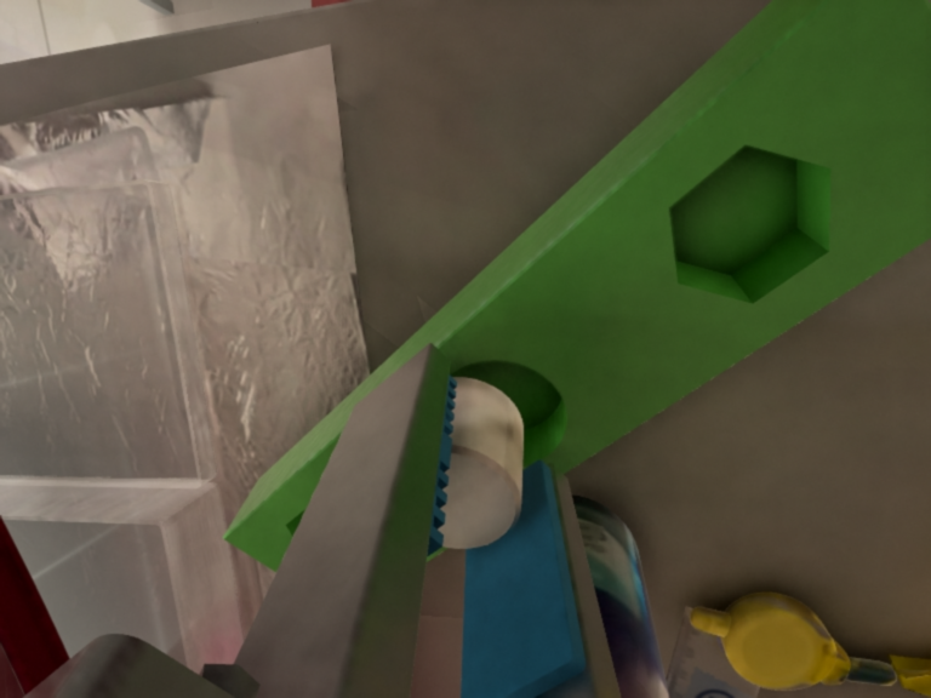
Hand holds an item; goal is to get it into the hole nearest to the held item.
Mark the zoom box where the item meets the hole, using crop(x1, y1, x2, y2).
crop(310, 260, 650, 600)
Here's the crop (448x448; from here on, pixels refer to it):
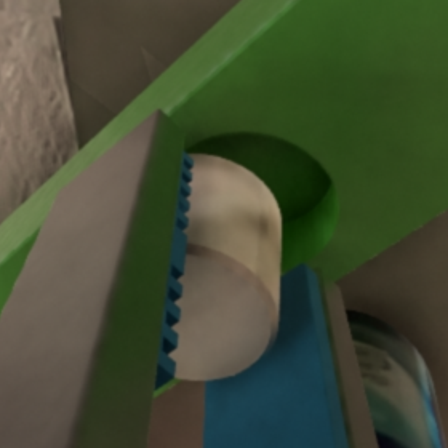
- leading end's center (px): (203, 220)
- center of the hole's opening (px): (249, 207)
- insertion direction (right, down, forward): [0.11, -0.50, 0.86]
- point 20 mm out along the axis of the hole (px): (241, 289)
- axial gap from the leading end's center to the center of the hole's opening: 3 mm
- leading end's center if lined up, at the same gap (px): (248, 219)
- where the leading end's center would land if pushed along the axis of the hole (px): (205, 208)
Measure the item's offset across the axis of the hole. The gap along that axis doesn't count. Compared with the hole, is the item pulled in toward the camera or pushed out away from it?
Pushed out
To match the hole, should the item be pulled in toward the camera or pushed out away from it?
Pulled in
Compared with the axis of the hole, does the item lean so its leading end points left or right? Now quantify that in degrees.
0°
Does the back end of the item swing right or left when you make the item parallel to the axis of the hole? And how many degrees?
0°
